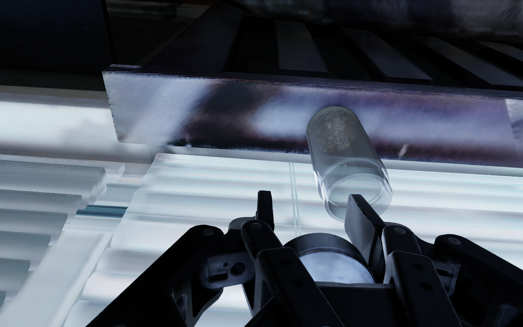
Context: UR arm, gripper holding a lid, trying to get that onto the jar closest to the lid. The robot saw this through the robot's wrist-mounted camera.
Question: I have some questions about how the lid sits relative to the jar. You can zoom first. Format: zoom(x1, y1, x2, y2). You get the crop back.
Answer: zoom(160, 47, 440, 327)
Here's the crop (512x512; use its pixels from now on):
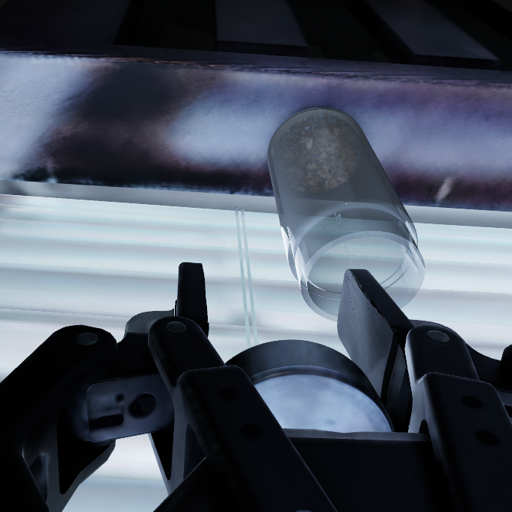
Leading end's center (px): (286, 422)
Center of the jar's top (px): (362, 280)
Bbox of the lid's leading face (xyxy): [195, 338, 378, 498]
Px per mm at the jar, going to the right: 3.3
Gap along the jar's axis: 50.3 mm
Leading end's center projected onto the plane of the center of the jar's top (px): (266, 283)
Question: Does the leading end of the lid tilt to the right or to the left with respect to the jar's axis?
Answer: Left
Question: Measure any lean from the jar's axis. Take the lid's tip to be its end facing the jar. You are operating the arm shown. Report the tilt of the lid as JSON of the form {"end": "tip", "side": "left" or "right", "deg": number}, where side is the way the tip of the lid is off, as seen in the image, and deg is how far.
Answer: {"end": "tip", "side": "left", "deg": 7}
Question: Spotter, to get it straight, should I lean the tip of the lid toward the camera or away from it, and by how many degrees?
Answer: Toward the camera, 19°
